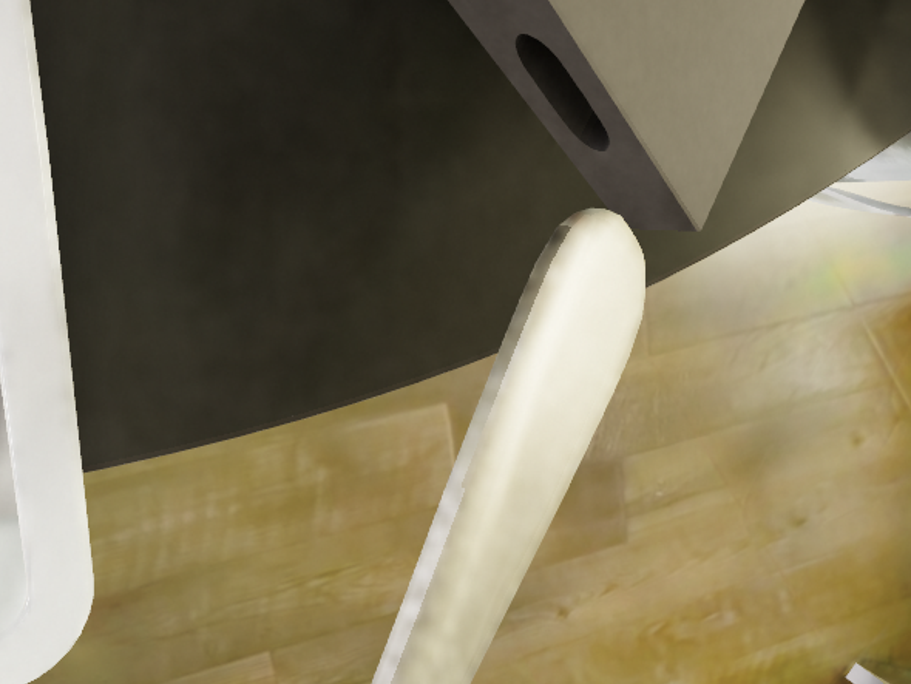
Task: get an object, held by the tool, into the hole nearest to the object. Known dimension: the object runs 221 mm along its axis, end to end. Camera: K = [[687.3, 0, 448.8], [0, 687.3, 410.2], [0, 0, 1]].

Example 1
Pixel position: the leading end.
(623, 226)
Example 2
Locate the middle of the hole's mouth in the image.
(565, 97)
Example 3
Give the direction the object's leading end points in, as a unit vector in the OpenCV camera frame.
[0.42, -0.88, 0.22]
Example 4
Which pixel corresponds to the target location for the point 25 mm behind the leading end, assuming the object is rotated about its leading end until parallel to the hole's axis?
(538, 410)
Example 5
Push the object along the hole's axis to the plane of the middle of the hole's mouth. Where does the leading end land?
(672, 122)
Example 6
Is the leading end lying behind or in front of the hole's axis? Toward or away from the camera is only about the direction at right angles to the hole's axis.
in front
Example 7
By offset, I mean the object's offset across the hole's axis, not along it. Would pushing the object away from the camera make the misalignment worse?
No
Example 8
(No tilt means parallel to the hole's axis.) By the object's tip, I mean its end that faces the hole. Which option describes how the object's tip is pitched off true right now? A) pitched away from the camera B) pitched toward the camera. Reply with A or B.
A
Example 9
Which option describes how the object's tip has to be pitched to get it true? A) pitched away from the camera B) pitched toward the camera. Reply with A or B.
B
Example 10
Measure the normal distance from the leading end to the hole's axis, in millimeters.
14.5
